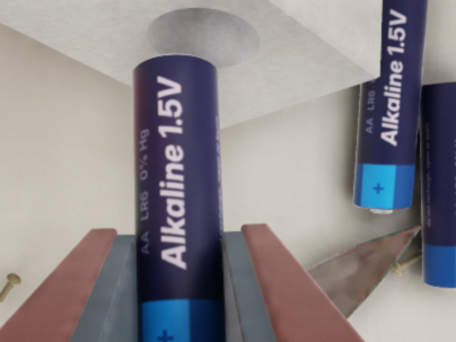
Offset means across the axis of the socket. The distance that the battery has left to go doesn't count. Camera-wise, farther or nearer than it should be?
Farther

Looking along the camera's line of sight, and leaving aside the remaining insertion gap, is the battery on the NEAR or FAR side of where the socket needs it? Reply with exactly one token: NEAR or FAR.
FAR

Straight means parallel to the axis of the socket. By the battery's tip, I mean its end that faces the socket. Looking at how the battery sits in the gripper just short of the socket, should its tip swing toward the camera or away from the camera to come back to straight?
Its tip should swing 3° away from the camera.

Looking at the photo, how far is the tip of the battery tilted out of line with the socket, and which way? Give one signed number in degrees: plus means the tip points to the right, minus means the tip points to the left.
-7°

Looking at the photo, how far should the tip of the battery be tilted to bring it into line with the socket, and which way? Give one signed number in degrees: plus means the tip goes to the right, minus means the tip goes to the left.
7°

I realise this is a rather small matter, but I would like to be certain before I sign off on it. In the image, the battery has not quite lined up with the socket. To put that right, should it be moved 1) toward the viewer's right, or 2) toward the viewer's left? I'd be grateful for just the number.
1
